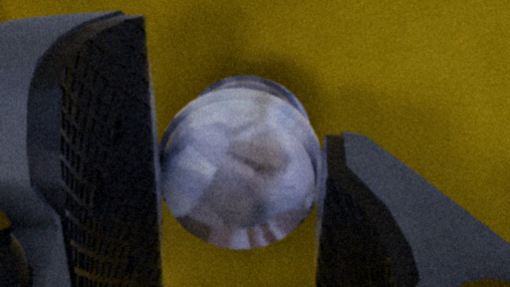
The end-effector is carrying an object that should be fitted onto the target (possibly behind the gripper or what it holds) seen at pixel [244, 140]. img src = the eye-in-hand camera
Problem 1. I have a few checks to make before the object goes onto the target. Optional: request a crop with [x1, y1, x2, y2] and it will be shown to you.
[110, 20, 370, 280]
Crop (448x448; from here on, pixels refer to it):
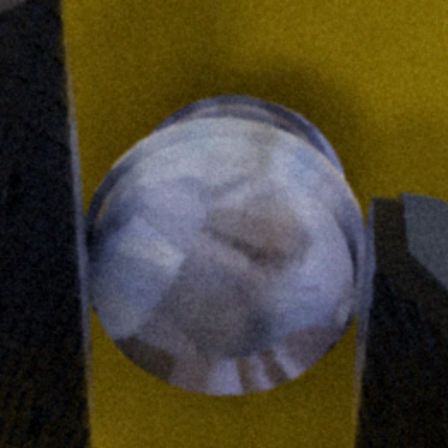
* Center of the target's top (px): (232, 207)
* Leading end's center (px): (225, 249)
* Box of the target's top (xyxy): [133, 108, 329, 303]
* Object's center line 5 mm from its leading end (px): (221, 274)
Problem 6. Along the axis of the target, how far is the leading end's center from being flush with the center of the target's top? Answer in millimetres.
Can't tell exactly from nearly end-on: roughly 21 to 35 mm. A side view would help.
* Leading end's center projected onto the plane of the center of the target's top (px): (234, 207)
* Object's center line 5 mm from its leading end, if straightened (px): (223, 260)
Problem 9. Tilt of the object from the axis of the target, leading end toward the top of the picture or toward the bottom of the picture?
Up
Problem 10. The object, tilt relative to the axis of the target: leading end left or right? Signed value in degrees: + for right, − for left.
3
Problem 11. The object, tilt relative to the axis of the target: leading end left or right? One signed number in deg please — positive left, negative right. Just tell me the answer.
-3
